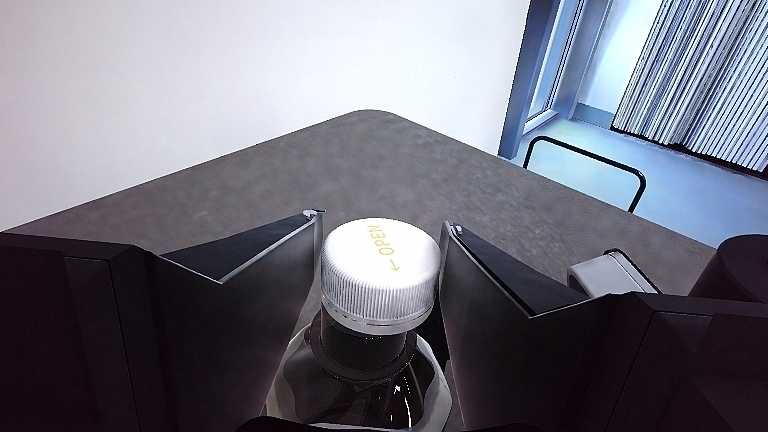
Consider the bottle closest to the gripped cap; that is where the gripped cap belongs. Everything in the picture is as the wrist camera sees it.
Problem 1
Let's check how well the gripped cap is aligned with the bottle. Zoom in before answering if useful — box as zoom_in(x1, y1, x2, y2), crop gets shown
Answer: zoom_in(250, 170, 470, 390)
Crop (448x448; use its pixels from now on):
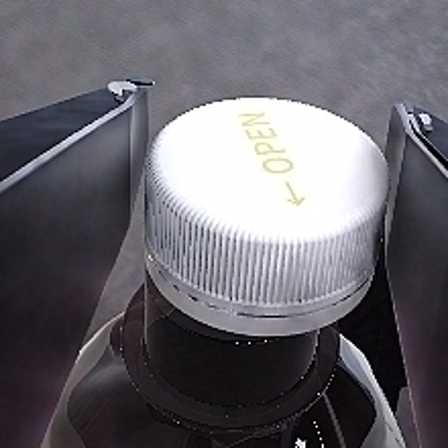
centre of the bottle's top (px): (238, 267)
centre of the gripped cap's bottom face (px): (260, 251)
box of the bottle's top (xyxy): [145, 203, 328, 343]
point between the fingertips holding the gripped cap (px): (271, 133)
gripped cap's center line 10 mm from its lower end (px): (266, 190)
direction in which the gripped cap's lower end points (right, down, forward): [-0.08, 0.86, 0.50]
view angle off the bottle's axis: 42.1 degrees
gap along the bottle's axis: 0.0036 m
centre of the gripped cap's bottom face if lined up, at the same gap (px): (239, 248)
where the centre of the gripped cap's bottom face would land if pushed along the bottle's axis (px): (258, 270)
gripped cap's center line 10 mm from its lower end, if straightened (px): (266, 196)
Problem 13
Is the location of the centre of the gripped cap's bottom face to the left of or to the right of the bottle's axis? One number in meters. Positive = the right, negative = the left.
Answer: 0.0027
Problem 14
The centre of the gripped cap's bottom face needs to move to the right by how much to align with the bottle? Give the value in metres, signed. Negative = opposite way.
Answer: -0.0027
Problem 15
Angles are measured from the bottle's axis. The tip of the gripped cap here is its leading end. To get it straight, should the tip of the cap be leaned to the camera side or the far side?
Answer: Lean it 6.1° to the far side.
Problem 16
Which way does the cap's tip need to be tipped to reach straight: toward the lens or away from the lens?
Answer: Away from the lens, by 6.1°.
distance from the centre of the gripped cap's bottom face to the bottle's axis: 0.0027 m
